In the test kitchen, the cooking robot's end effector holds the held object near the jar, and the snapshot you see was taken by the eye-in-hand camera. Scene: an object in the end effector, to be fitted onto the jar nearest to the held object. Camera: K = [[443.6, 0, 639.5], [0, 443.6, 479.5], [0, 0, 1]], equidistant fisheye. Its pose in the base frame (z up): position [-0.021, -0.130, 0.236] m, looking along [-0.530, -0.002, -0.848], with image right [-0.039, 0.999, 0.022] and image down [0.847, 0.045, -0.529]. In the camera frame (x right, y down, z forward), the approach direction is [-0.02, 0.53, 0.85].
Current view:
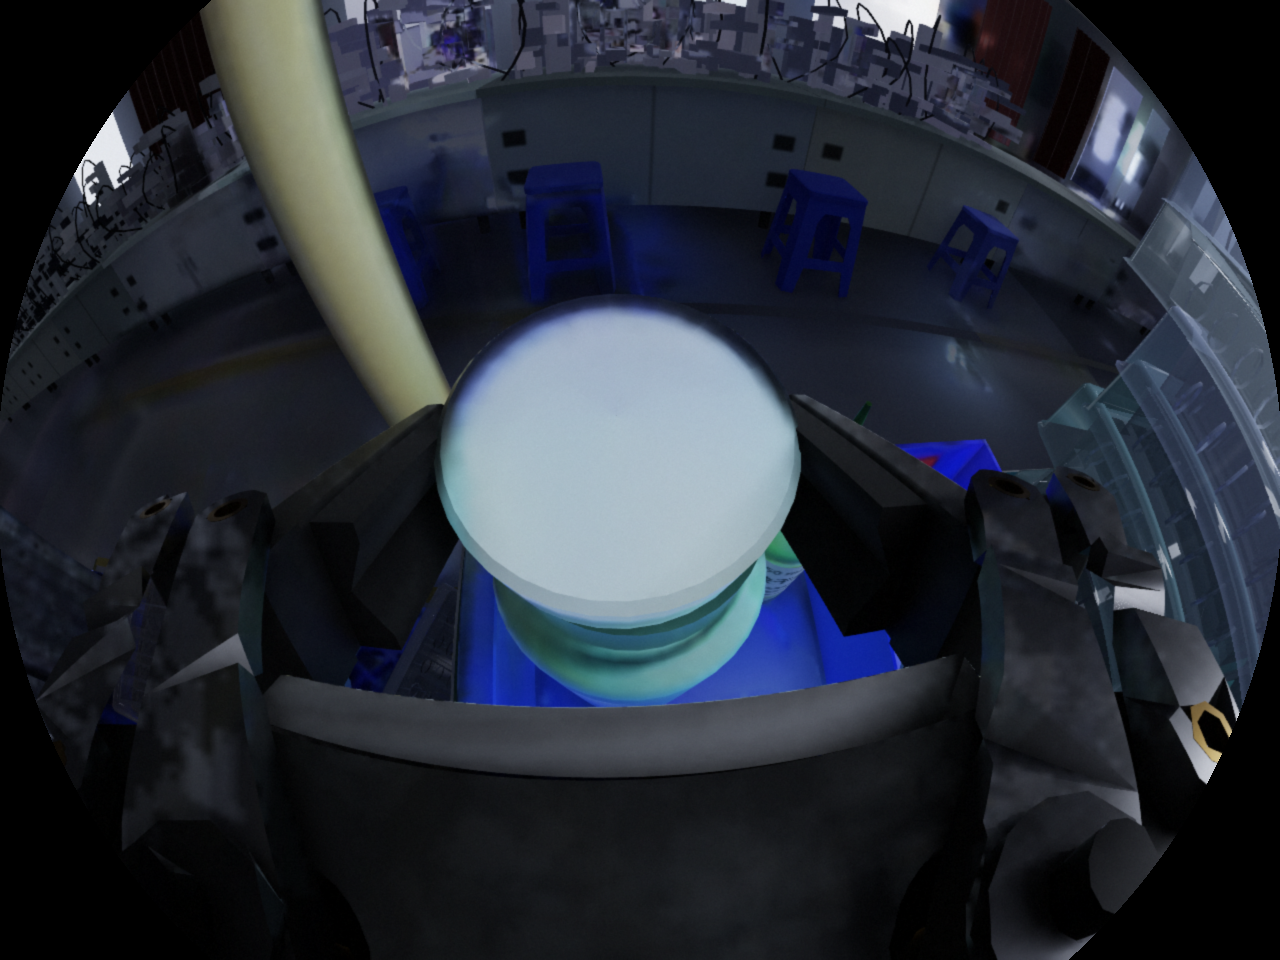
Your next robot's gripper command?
Tilt the object's back end 7° further from the camera, pivoting on its lower end. Shift the object 2.6 mm to the right and 3.8 mm nearer to the camera. Then slide it straight on.
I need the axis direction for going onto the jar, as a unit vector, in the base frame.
[0.00, 0.00, -1.00]
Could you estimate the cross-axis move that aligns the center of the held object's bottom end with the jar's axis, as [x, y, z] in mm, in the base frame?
[3.6, 2.9, 0.0]
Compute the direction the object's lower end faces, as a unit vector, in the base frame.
[-0.12, -0.01, -0.99]
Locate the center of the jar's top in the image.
(630, 496)
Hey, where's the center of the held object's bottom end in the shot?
(618, 467)
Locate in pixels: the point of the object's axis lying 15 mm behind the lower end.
(616, 430)
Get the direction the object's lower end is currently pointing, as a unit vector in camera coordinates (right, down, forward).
[-0.03, 0.42, 0.91]
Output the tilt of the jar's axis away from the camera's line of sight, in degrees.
30°
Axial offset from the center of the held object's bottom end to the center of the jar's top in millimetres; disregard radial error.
5.6 mm
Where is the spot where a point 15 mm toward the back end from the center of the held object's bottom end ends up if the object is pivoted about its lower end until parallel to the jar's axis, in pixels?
(616, 422)
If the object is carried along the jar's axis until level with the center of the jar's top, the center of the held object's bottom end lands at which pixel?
(618, 481)
